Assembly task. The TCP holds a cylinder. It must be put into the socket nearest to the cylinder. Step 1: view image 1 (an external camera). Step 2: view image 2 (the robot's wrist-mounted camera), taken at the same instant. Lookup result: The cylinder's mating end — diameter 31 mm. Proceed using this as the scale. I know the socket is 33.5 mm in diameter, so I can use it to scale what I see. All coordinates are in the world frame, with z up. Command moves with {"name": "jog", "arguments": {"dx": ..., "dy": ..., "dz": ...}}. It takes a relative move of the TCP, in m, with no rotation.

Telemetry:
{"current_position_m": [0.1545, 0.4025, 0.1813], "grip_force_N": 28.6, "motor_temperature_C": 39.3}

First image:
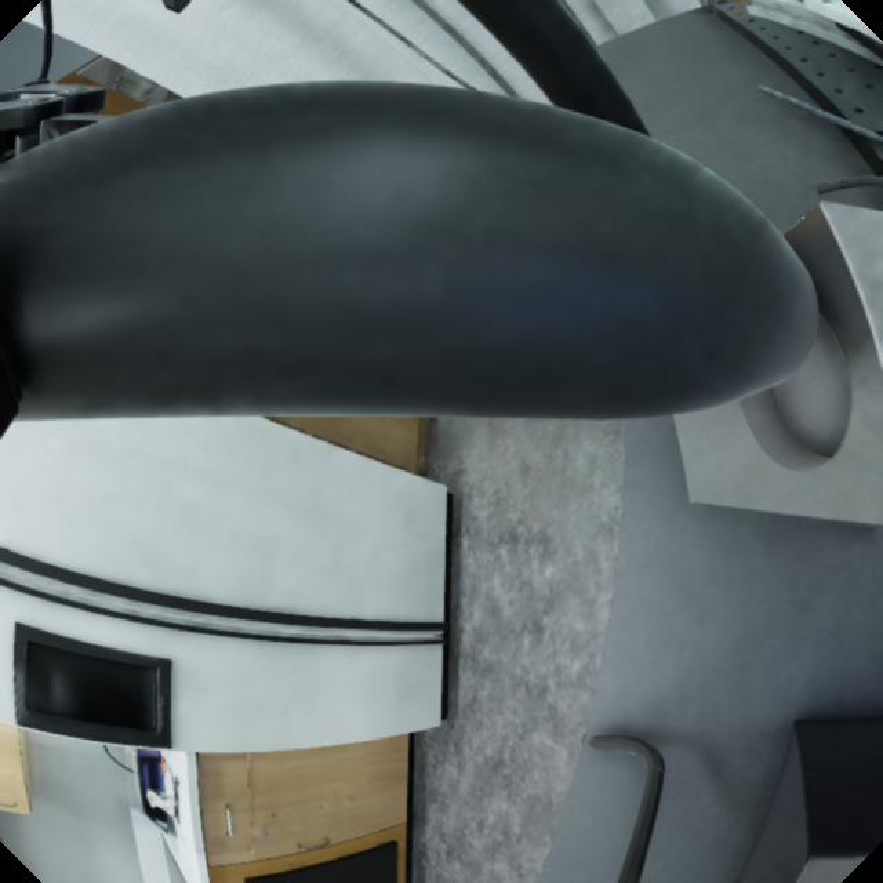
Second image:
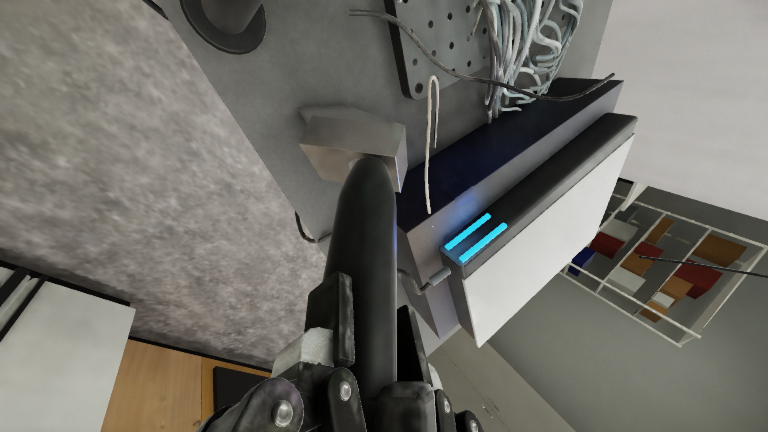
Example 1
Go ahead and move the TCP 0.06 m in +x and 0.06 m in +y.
{"name": "jog", "arguments": {"dx": 0.0600, "dy": 0.0600, "dz": 0.0000}}

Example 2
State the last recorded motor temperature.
39.3 C
